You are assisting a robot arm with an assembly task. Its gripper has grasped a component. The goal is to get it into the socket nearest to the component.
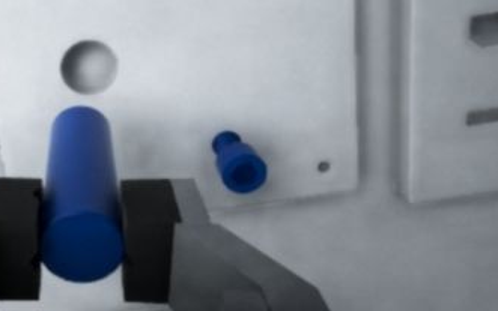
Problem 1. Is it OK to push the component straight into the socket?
No. Move the component 3 mm to the right and 10 mm nearer to the camera. Then push it straight in.
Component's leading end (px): (80, 132)
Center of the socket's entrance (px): (89, 68)
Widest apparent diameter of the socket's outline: 58 px
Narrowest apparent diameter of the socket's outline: 54 px
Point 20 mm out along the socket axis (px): (91, 91)
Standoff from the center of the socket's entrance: 24 mm
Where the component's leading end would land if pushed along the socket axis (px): (80, 101)
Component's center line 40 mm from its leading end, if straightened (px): (82, 216)
